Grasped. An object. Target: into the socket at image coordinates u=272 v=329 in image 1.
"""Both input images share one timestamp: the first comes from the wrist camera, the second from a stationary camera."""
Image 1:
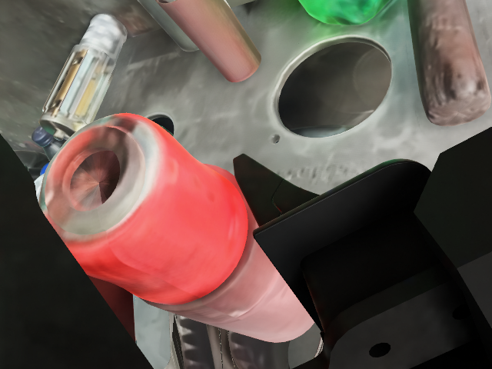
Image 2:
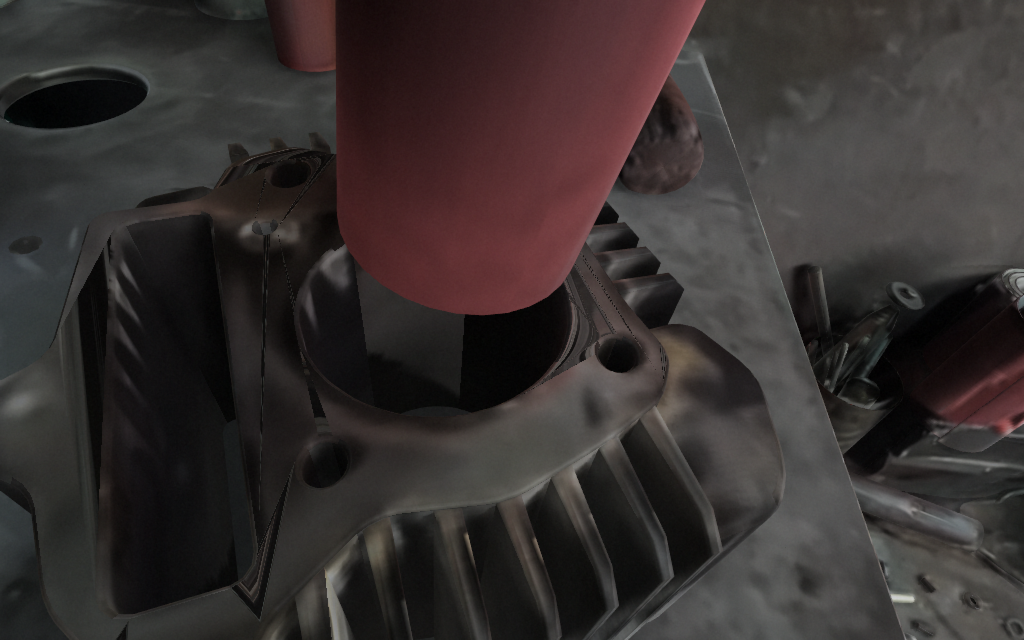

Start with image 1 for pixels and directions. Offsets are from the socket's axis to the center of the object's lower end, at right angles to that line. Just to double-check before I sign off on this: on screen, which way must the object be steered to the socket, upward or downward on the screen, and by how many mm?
Downward, 17 mm

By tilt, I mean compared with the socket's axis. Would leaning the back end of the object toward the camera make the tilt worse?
Yes
